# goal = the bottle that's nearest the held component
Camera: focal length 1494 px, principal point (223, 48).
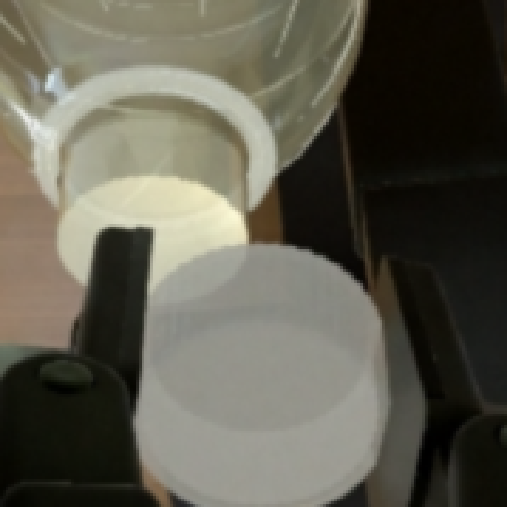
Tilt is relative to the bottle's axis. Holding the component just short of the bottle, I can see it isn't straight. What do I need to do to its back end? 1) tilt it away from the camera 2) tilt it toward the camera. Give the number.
1
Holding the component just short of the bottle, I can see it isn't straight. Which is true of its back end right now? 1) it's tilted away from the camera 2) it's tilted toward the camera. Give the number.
2
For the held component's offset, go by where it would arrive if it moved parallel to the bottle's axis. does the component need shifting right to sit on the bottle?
no
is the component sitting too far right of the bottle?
yes
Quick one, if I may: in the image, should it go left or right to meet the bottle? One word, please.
left
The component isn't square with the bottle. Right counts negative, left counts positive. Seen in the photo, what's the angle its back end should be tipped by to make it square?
-2°
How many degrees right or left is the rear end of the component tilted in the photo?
2° left.
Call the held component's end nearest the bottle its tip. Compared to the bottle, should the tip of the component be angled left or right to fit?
Left.
